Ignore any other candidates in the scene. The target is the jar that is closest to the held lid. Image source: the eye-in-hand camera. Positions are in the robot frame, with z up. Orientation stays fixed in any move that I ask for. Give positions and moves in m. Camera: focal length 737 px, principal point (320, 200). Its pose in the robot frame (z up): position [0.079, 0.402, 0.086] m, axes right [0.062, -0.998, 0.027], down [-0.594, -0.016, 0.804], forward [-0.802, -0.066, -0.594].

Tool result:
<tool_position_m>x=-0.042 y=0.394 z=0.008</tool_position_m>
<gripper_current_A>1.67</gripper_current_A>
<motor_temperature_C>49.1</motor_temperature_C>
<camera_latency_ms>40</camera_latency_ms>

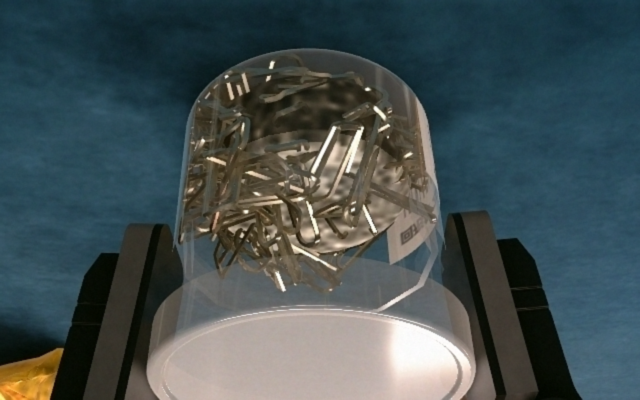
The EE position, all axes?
x=-0.042 y=0.394 z=0.008

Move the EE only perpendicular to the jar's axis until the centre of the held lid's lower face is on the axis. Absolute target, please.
x=-0.044 y=0.394 z=0.008

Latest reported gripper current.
1.67 A
